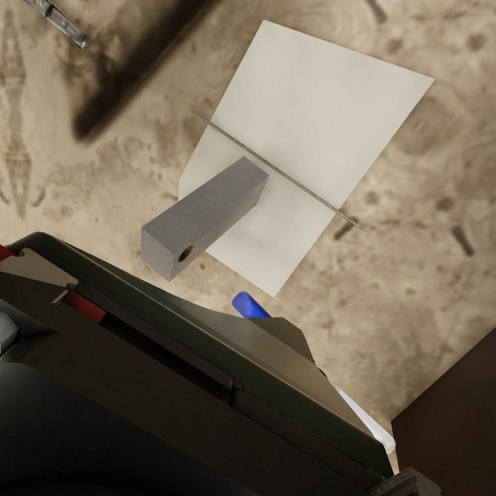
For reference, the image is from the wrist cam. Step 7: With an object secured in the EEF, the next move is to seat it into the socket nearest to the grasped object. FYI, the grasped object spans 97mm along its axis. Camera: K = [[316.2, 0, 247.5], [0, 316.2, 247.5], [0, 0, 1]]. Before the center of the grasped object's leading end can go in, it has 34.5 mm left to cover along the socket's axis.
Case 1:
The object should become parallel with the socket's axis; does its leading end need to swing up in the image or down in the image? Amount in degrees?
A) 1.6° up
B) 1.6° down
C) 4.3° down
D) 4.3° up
C
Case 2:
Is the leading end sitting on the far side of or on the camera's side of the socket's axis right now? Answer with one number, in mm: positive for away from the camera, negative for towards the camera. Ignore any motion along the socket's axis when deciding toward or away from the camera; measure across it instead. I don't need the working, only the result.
-2.7
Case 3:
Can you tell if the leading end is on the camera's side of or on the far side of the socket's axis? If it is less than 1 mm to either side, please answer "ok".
Camera's side
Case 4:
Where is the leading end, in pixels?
(236, 295)
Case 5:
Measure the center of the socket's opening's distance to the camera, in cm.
16.8 cm
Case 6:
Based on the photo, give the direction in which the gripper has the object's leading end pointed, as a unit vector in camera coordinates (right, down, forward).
[-0.73, -0.67, 0.16]
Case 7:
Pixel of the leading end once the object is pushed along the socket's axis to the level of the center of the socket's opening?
(184, 252)
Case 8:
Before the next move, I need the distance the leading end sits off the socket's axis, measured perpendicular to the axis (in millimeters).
2.7
